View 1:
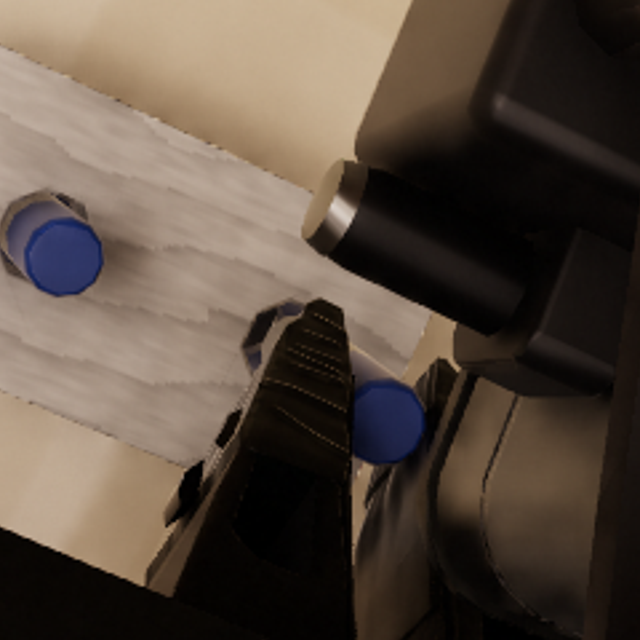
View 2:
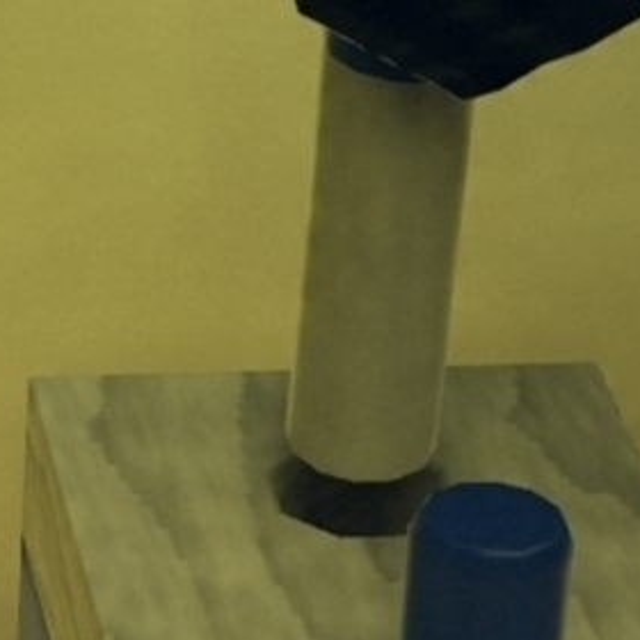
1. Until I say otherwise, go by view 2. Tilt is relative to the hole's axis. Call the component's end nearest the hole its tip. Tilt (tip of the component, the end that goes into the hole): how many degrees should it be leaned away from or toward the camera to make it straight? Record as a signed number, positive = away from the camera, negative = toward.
-3°
